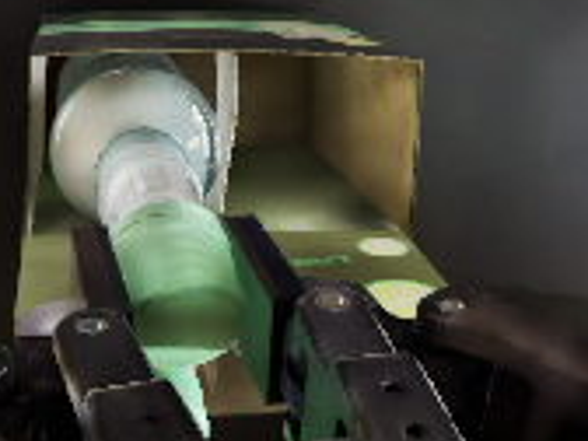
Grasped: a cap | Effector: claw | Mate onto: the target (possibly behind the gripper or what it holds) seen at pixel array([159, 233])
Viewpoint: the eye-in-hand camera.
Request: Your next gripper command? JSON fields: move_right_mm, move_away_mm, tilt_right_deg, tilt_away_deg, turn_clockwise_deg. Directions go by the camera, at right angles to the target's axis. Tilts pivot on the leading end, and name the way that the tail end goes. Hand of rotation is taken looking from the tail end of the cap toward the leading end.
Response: {"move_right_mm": 0.0, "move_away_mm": 1.7, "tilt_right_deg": 1, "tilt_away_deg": -24, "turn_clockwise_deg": 0}
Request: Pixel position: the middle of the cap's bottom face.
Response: (162, 245)
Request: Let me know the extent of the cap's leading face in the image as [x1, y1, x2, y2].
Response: [102, 199, 222, 287]
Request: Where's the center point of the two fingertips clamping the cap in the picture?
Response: (163, 265)
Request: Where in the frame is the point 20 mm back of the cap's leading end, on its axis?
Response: (181, 320)
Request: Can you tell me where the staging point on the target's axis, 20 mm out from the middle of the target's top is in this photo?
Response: (169, 271)
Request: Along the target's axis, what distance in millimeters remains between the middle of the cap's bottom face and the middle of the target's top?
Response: 10.8 mm
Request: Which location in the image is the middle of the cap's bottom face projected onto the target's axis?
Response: (164, 253)
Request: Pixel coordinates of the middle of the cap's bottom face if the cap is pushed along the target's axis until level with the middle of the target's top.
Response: (157, 226)
